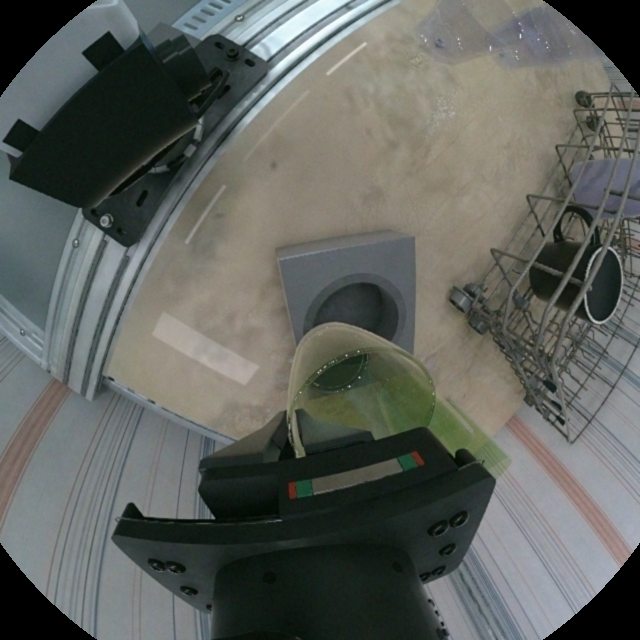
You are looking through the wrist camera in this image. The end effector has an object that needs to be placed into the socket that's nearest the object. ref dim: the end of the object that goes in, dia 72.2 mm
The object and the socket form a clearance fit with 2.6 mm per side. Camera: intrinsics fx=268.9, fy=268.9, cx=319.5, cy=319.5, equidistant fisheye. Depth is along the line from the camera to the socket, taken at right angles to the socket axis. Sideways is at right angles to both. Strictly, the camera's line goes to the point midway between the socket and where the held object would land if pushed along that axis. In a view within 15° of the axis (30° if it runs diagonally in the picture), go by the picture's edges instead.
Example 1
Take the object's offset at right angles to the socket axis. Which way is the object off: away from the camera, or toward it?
away
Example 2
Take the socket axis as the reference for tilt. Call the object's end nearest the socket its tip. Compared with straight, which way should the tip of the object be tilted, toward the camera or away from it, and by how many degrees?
Toward the camera, 12°
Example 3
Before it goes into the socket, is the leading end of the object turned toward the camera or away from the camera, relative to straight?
away
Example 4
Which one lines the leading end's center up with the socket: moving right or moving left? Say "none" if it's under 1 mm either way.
right
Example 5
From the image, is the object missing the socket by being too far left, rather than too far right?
Yes
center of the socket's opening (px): [357, 326]
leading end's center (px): [332, 358]
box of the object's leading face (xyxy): [294, 322, 367, 391]
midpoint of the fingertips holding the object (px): [293, 416]
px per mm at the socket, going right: 1.2
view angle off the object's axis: 25°
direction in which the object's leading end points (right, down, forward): [-0.17, -0.23, 0.96]
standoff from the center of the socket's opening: 0.0117 m
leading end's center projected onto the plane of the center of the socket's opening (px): [328, 351]
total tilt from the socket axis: 12°
